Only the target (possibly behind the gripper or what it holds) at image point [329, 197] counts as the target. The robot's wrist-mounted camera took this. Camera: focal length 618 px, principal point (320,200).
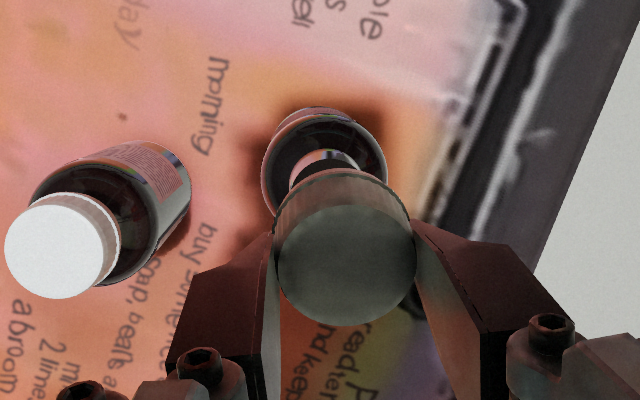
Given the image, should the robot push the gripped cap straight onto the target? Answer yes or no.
No. Swing the gripped cap's rear end 12 deg toward the top of the picture, pivoting on its leading end. Then slide it straight on.
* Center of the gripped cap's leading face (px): (339,226)
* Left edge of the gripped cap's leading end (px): (275,227)
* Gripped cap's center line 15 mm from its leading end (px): (345,259)
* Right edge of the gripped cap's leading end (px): (402,225)
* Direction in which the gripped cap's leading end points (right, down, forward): [-0.06, -0.40, 0.92]
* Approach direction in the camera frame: [-0.04, -0.19, 0.98]
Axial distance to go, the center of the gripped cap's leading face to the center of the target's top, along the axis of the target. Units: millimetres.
Unclear from nearly end-on: roughly 28 to 46 mm. A side view would settle it.
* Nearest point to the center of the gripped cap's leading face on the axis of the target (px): (337,224)
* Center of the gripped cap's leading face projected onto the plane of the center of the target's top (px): (331,199)
